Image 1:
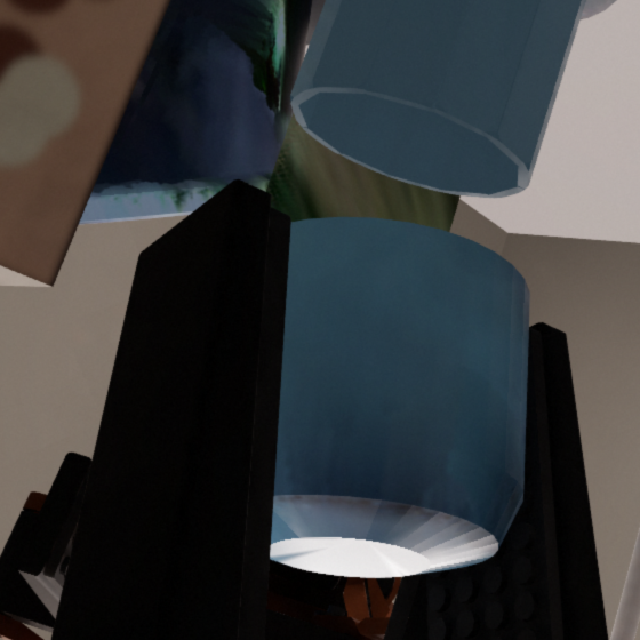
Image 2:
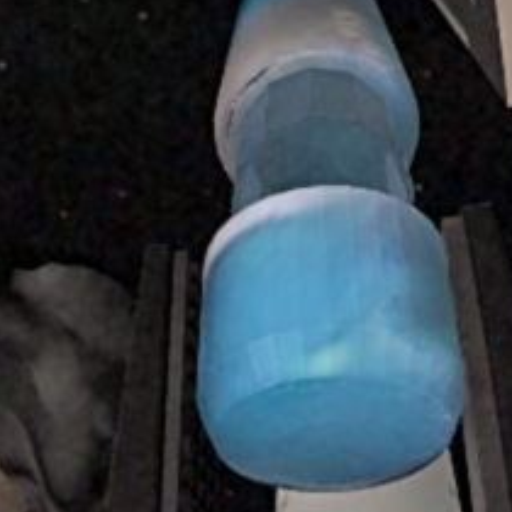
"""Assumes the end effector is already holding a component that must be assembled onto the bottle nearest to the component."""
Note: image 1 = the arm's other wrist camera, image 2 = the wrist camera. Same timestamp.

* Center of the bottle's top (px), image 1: [408, 147]
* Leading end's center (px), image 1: [373, 293]
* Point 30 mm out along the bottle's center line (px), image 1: [334, 366]
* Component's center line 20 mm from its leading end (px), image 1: [358, 449]
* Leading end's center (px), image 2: [325, 273]
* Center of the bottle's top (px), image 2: [322, 203]
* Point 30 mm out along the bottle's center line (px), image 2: [328, 293]
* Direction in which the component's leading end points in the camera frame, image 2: [0.03, -0.69, 0.72]
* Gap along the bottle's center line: 20.2 mm
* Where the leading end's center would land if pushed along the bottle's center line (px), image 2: [322, 216]
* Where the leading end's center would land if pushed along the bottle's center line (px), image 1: [422, 147]
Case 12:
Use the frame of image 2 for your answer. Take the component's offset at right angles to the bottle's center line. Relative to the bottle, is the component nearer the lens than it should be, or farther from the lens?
Farther
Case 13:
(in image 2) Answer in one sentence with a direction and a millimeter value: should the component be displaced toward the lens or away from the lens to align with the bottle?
It should be displaced 2.5 mm toward the lens.
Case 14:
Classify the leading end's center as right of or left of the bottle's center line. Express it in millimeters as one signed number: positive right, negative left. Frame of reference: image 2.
-0.2
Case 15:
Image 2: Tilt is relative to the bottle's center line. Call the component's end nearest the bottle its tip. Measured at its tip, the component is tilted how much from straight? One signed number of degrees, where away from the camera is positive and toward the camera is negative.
-19°
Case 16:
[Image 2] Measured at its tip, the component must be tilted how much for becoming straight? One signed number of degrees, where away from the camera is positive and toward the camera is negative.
+19°
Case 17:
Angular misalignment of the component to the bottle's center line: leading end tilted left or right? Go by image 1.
Left
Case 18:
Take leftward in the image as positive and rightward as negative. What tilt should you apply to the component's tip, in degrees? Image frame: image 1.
-12°
